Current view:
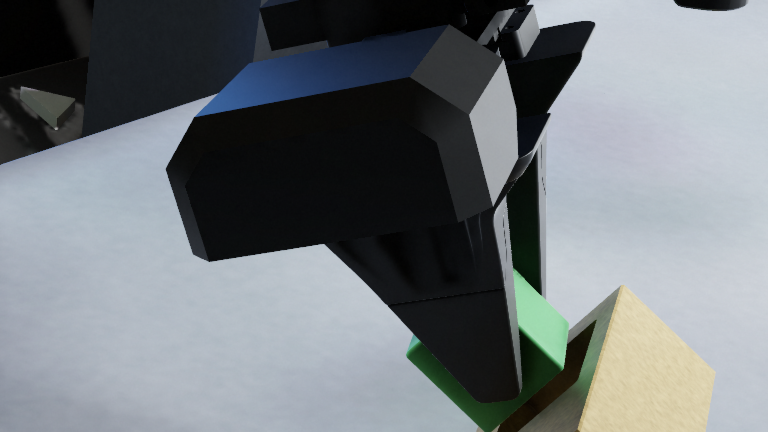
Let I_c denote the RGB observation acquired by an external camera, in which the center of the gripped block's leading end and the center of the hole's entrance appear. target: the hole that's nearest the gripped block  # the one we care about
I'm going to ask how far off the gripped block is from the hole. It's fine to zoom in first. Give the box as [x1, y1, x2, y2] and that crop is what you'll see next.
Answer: [430, 212, 650, 432]
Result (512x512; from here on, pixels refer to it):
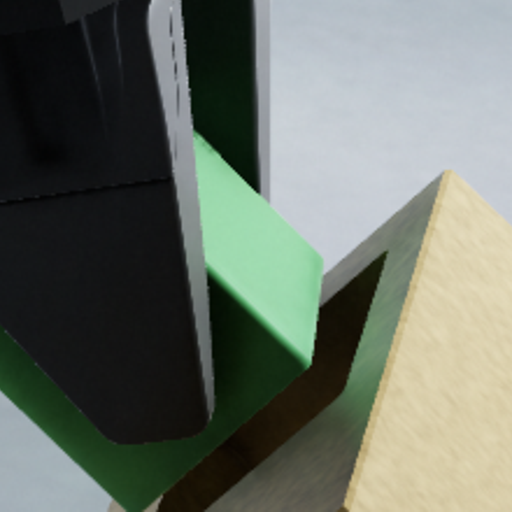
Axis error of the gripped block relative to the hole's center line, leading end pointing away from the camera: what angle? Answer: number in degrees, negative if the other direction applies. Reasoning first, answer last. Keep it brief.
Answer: If it were straight, the gripped block would be seen about 78° from end-on
It's seen about 77° from end-on
Its rear end leans 78 - 77 = 1° toward the camera, so its leading end points away from the camera
Answer: +1
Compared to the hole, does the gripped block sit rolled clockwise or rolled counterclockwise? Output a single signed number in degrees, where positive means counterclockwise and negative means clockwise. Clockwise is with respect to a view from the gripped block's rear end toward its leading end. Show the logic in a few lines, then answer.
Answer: Across its leading end, its midline runs from (154, 471) to (328, 320)
Matched to the hole, that would run from (156, 465) to (327, 326)
So it's rolled about 7° counterclockwise
Answer: +7
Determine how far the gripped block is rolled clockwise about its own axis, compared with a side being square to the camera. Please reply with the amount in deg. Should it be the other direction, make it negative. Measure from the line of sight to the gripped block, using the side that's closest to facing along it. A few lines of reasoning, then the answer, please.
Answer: Across its leading end, its midline runs from (154, 471) to (328, 320)
Square to the camera, that would run from (155, 484) to (325, 309)
So it's rolled about 19° clockwise
Answer: +19
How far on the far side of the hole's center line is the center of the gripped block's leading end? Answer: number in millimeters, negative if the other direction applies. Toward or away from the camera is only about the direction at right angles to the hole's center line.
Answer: +2.5
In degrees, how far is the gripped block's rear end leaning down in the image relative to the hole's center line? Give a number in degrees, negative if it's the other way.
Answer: -1
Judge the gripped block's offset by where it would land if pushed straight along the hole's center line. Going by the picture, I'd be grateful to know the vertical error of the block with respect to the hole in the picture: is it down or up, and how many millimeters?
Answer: Down, 1.0 mm
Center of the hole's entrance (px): (264, 405)
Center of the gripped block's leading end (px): (240, 396)
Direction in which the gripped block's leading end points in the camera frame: [0.71, 0.69, 0.11]
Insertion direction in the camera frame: [0.72, 0.68, 0.09]
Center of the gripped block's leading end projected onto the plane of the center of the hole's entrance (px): (254, 408)
